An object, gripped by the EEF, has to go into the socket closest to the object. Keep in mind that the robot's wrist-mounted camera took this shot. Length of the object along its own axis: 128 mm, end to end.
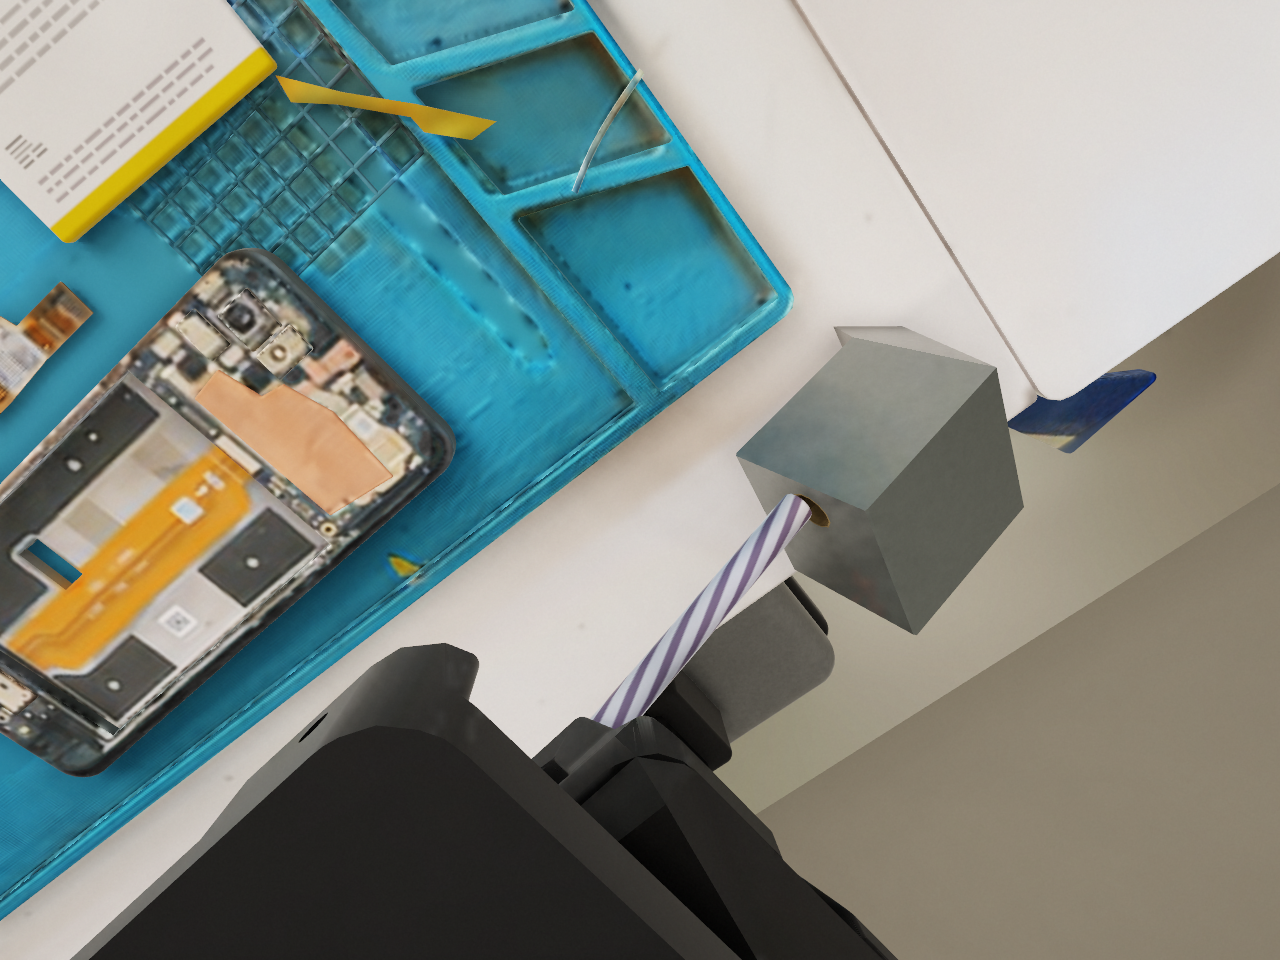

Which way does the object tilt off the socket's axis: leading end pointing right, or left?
Left

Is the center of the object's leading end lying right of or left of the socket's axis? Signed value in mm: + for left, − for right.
2.9

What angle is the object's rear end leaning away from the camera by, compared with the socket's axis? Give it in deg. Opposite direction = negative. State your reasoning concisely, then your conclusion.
If it were straight, the object would be seen about 68° from end-on
It's seen about 66° from end-on
Its rear end leans 68 - 66 = 2° closer to the camera, so its leading end points farther from the camera
Answer: -2

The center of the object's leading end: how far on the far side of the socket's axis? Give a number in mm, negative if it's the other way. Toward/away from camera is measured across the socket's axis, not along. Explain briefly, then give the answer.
Leading end at [799, 504], socket at [811, 510]
Gap along the axis ≈ 2.2 mm
Pushed straight in, it lands at [805, 498]
Its miss has a component of 5.5 px closer to the camera
Scale that way ≈ 1.65 px/mm
Offset = 5.5 / 1.65 = 3.3 mm
Answer: -3.3

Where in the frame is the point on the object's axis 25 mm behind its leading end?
[730, 584]

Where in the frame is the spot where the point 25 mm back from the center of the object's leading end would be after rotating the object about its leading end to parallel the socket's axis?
[725, 582]

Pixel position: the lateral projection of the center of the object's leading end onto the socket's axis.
[805, 517]

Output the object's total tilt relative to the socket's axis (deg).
4
